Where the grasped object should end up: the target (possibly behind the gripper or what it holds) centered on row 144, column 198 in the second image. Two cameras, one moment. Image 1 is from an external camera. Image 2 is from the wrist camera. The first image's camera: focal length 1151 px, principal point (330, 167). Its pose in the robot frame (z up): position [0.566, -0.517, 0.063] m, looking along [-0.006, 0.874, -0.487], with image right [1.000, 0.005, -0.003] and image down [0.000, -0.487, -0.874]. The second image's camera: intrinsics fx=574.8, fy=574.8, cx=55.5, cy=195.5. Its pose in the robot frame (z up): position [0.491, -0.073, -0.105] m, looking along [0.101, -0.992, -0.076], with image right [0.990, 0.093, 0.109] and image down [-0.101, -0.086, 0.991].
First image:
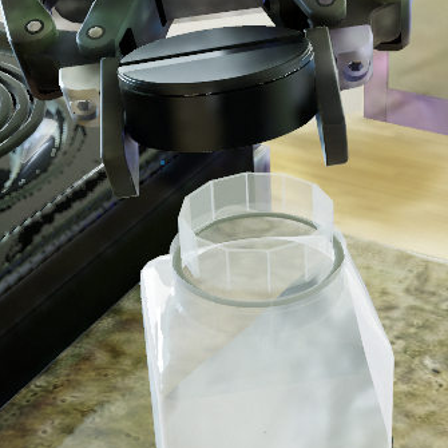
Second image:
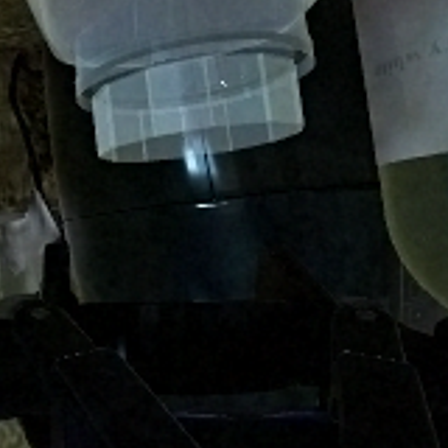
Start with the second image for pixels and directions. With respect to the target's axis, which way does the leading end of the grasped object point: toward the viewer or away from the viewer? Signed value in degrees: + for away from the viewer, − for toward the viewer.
8
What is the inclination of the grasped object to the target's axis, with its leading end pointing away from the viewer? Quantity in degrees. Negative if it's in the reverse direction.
8
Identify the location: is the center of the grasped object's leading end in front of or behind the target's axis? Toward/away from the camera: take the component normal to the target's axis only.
behind
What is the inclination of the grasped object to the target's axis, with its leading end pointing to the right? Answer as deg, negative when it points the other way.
4
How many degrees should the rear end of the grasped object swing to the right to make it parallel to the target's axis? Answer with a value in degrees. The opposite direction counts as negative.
4
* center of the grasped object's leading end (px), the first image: (224, 116)
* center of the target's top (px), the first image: (256, 209)
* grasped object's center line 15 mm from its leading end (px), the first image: (216, 67)
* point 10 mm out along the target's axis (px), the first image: (255, 182)
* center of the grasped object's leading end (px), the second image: (174, 303)
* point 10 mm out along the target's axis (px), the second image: (203, 184)
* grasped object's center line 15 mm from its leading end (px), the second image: (177, 362)
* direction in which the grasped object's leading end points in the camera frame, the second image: [-0.01, -0.98, 0.20]
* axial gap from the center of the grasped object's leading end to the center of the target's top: 39.0 mm
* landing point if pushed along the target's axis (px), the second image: (155, 155)
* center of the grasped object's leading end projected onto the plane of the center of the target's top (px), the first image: (230, 231)
